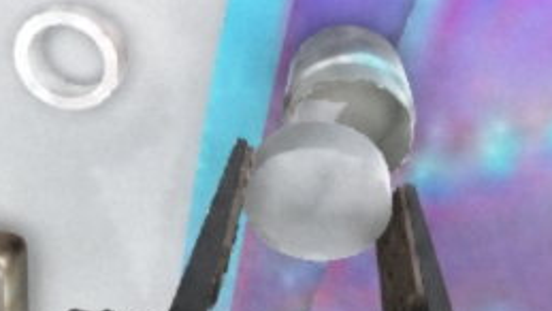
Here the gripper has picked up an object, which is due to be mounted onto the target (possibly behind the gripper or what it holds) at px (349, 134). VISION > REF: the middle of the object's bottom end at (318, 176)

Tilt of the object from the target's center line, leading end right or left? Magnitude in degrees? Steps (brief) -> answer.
Leading end at (318, 176)
10 mm back along its center line: (316, 197)
If it were straight, that would be at (317, 193)
The difference has a component of 0.6 px left
At about 2.96 px/mm, that's 0.6 / 2.96 = 0.2 mm
Its rear end leans asin(0.2 / 10) = 1° that way, so its leading end points right
=> 1° right
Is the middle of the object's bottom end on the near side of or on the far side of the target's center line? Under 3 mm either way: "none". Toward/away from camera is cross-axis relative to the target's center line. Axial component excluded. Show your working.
Leading end at (318, 176), target at (349, 134)
Gap along the axis ≈ 6.1 mm
Pushed straight on, it lands at (318, 167)
Its miss has a component of 32.8 px to the far side
Scale that way ≈ 2.44 px/mm
Offset = 32.8 / 2.44 = 13.4 mm
=> Far side
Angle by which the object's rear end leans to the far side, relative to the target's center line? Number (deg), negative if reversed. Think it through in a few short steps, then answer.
If it were straight, the object would be seen about 33° from end-on
It's seen about 42° from end-on
Its rear end leans 42 - 33 = 9° to the far side, so its leading end points to the near side
=> 9
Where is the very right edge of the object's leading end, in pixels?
(388, 178)
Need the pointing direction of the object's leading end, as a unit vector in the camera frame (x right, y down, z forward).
[0.07, -0.44, 0.90]
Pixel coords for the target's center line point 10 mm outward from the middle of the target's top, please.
(350, 149)
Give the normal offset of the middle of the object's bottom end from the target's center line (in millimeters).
17.4
